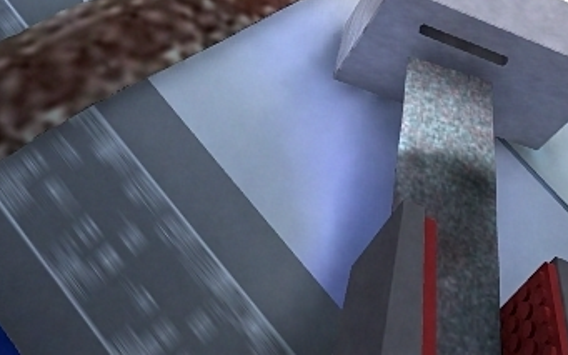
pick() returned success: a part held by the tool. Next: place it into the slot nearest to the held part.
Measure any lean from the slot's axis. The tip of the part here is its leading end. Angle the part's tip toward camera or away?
toward

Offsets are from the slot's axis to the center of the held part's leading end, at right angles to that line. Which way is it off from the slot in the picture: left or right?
Left

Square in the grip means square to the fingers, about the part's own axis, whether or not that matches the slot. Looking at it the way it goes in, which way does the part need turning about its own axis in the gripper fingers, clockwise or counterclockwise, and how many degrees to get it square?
6° clockwise

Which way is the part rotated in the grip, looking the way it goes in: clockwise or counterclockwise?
counterclockwise

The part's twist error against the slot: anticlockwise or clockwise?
The twist error is anticlockwise.

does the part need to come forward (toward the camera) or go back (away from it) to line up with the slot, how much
forward, 5.6 mm
